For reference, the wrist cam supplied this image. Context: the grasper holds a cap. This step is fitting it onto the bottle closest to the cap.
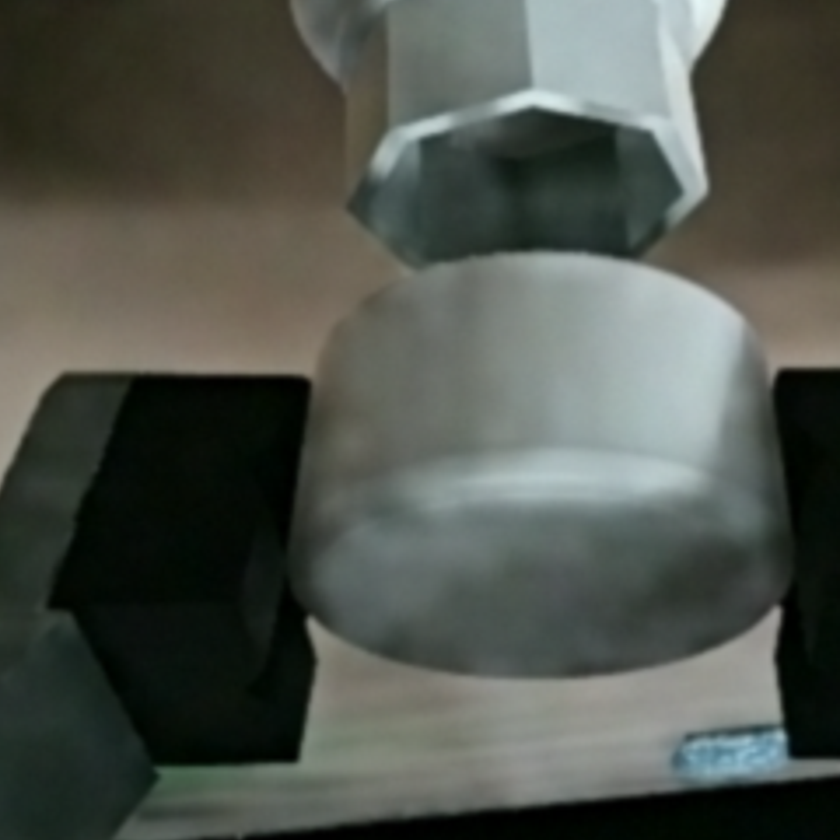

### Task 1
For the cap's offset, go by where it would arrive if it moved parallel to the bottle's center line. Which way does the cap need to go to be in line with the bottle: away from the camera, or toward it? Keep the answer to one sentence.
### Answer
It needs to go toward the camera.

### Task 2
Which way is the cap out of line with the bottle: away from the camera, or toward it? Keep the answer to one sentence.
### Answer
It is out of line away from the camera.

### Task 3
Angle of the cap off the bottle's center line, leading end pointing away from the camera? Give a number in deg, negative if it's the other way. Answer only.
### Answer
+10

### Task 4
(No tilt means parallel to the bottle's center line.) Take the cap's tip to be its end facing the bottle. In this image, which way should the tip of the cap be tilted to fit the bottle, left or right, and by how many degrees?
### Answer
Left, 4 degrees
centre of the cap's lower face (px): (542, 388)
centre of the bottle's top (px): (529, 200)
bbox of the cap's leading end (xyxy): [314, 248, 768, 493]
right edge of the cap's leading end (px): (767, 382)
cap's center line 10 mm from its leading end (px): (542, 530)
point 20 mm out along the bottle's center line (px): (552, 488)
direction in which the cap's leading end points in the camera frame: [-0.02, -0.77, 0.64]
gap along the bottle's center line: 0.0117 m
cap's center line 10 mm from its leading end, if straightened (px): (554, 539)
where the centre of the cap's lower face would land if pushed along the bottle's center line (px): (530, 235)
